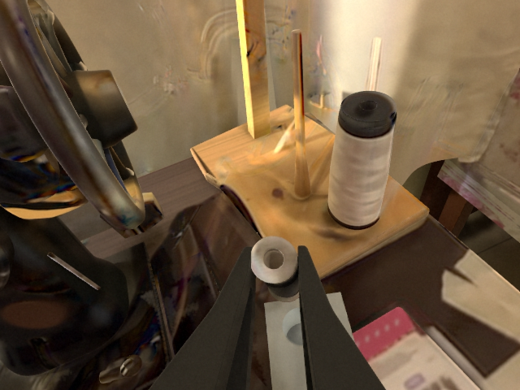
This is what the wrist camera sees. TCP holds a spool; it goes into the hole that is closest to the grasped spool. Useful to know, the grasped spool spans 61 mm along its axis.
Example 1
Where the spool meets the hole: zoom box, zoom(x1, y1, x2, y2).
zoom(200, 150, 440, 390)
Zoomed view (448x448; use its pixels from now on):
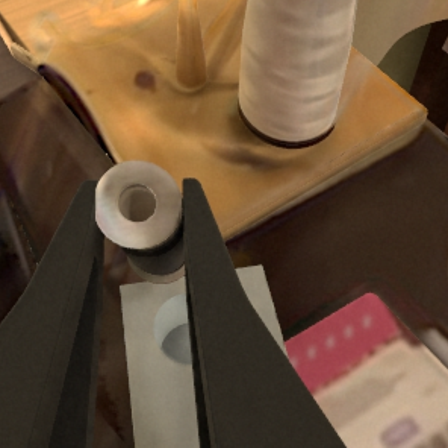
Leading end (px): (160, 249)
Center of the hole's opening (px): (190, 327)
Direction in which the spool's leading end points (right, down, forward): [0.16, 0.40, 0.90]
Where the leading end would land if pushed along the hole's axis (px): (169, 299)

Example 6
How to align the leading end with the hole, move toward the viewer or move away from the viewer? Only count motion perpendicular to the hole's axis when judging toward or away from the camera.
Toward

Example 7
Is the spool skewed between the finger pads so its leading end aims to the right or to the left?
Right

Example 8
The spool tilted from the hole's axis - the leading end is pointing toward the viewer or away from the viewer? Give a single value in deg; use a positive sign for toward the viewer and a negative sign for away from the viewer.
-20

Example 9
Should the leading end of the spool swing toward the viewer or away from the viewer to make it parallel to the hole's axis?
Toward
